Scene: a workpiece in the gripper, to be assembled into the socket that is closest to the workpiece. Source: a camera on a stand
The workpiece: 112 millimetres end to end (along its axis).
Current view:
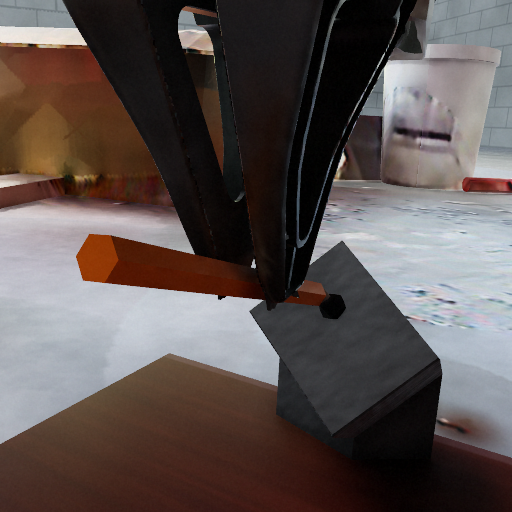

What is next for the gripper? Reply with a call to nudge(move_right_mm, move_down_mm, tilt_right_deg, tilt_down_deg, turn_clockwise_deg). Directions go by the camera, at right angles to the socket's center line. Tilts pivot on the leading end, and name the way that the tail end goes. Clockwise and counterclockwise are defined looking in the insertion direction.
nudge(-2.6, -0.5, 6, -11, 0)
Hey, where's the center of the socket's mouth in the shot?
(332, 306)
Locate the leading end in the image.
(330, 296)
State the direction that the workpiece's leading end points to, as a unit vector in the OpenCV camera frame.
[0.42, 0.12, 0.90]
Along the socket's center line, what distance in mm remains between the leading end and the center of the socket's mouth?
15.1 mm
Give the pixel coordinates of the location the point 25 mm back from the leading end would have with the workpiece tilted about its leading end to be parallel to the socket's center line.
(312, 275)
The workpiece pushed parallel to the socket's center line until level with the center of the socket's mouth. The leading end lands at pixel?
(339, 307)
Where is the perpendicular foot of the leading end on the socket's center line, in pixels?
(322, 296)
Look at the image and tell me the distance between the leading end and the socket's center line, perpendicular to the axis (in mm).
2.6 mm
